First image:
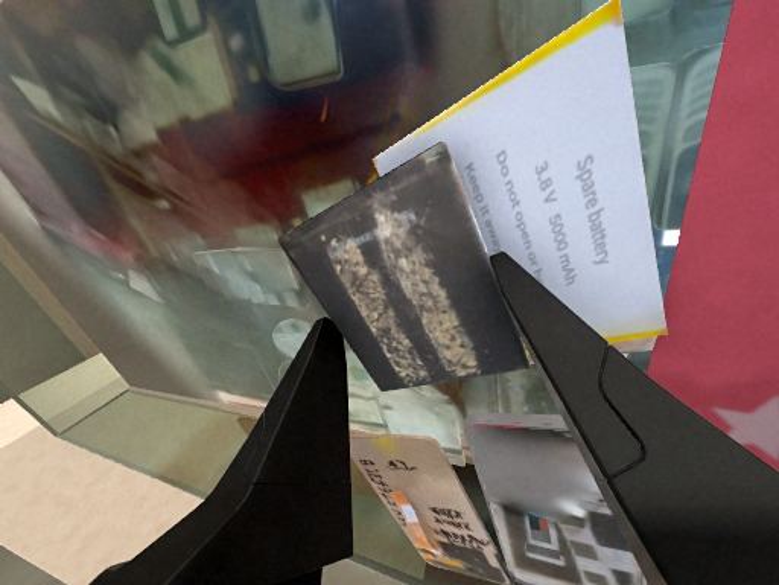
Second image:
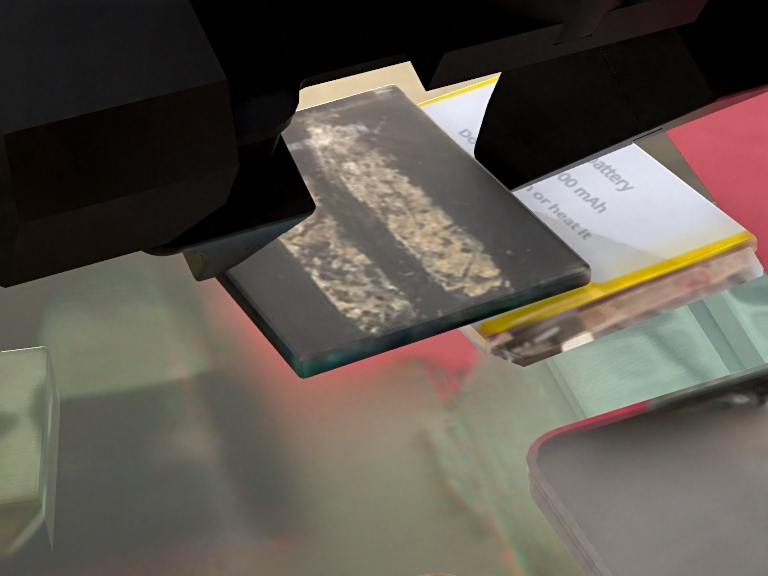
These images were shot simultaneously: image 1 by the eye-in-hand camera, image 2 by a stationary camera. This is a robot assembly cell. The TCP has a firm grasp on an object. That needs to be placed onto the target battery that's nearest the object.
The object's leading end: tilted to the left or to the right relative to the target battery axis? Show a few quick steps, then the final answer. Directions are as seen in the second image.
Leading end at (351, 228)
10 mm back along its center line: (351, 184)
If it were straight, that would be at (347, 184)
The difference has a component of 4.0 px to the right
At about 5.32 px/mm, that's 4.0 / 5.32 = 0.8 mm
Its rear end leans asin(0.8 / 10) = 5° that way, so its leading end points to the left
=> Left
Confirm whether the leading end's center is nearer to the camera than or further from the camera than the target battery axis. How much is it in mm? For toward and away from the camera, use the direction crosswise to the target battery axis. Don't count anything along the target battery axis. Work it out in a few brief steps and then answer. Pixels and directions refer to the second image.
The second image: leading end at (351, 228), target battery at (511, 188)
The first image: leading end at (405, 297), target battery at (515, 243)
Let g be the gap along the axis, d the offset away from the second image's camera, and s the offset to the right in the second image
s ≈ -31.5 mm
In the second image it looks -6.0 mm out along the axis: 0.84 g + 0.53 d + 0.02 s = -6.0
In the first image it looks 6.4 mm out along the axis: 0.31 g - 0.86 d + 0.41 s = 6.4
Solving: g = 6.3 mm, d = -20.2 mm
=> 20.2 mm nearer
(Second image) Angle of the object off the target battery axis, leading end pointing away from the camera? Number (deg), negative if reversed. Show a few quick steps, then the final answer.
If it were straight, the object would be seen about 57° from end-on
It's seen about 55° from end-on
Its rear end leans 57 - 55 = 2° nearer to the camera, so its leading end points further from the camera
=> 2
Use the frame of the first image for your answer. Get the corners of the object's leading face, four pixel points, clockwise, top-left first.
(282, 235), (444, 137), (529, 360), (383, 385)
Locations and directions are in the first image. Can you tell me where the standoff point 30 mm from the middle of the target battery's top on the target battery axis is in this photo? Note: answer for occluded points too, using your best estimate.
(528, 288)
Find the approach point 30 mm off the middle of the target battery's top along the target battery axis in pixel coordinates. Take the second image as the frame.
(504, 56)
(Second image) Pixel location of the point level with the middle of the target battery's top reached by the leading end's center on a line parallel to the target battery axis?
(354, 257)
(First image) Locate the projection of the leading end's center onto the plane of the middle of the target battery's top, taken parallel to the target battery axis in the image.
(410, 289)
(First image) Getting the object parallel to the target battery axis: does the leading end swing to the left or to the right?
Right
